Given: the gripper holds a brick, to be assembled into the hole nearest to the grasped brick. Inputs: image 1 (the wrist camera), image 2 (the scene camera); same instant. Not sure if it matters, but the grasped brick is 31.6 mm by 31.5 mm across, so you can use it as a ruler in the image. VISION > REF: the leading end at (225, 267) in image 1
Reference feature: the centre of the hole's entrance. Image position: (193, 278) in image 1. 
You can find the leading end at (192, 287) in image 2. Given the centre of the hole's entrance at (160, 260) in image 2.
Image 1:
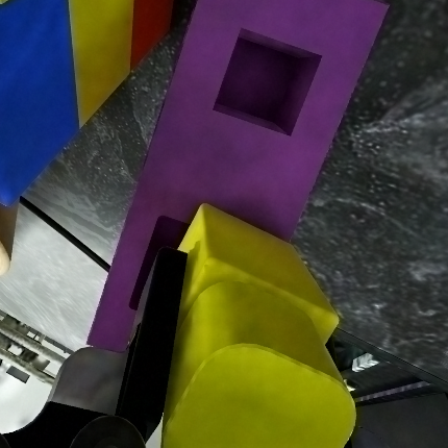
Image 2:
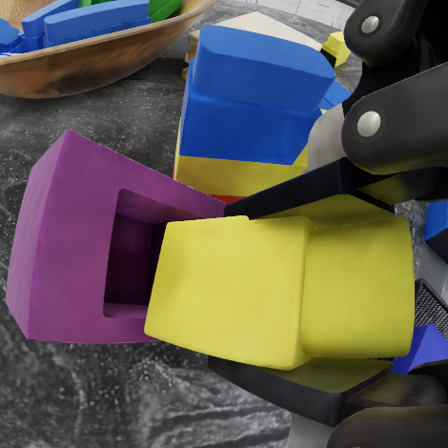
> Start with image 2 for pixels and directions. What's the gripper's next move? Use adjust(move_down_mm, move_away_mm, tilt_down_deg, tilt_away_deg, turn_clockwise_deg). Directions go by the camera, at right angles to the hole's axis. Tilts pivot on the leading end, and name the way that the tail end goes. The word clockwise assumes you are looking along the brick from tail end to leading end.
adjust(-7.4, -9.0, -1, -3, -8)
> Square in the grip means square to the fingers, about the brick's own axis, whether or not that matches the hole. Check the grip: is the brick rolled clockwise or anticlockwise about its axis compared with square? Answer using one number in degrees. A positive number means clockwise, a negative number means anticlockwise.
6
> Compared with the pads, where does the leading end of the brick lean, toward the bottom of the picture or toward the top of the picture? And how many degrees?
1° down
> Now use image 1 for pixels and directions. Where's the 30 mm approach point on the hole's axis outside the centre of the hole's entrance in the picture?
(191, 342)
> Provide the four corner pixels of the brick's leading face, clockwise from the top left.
(202, 201), (294, 245), (246, 330), (156, 289)
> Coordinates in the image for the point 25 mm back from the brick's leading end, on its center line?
(234, 315)
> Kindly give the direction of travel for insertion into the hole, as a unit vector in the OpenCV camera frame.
[0.03, -0.20, 0.98]
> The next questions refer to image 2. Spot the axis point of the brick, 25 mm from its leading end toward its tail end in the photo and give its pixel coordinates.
(269, 293)
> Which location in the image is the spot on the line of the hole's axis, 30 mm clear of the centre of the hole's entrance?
(250, 260)
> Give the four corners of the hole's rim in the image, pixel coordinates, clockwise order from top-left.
(119, 186), (203, 217), (196, 316), (102, 317)
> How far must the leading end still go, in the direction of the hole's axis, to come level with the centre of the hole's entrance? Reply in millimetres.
4.7 mm
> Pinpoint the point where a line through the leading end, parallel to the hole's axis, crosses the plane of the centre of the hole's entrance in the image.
(181, 286)
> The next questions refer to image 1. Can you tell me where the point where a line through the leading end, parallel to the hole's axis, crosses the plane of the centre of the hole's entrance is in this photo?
(224, 260)
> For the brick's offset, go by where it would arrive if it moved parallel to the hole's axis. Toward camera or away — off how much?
6.2 mm toward the camera.
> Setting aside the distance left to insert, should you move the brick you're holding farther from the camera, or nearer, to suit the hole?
Farther
